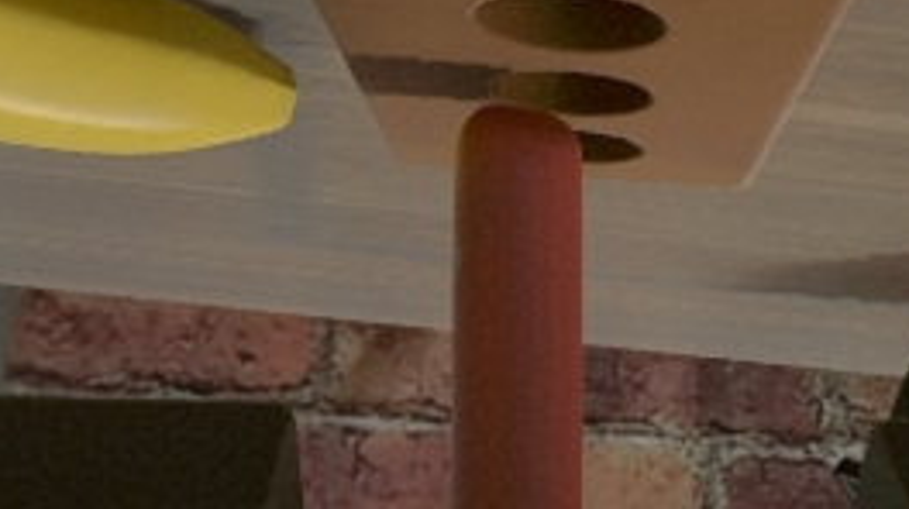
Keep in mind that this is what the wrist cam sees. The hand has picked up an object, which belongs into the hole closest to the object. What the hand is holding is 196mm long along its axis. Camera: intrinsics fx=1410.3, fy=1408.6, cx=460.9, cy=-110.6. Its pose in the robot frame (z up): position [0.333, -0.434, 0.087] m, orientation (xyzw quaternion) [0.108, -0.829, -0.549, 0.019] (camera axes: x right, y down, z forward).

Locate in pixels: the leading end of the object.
(518,110)
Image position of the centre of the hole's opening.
(569,94)
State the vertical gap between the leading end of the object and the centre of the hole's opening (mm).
3.2
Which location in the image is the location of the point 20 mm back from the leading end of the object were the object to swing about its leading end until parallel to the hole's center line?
(505,282)
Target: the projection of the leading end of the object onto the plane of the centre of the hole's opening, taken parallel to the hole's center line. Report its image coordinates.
(519,84)
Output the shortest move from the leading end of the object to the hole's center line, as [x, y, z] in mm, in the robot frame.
[-6.5, 1.3, 0.0]
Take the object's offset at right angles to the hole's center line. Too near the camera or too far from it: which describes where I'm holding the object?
Too near the camera.
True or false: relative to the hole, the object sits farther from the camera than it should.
False
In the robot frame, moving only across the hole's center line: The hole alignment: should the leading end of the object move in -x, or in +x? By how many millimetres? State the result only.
6.5 mm -x
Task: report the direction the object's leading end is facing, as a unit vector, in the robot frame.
[-0.02, 0.03, -1.00]
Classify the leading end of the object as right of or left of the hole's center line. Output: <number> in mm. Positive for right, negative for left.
-6.0
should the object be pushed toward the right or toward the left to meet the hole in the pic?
toward the right
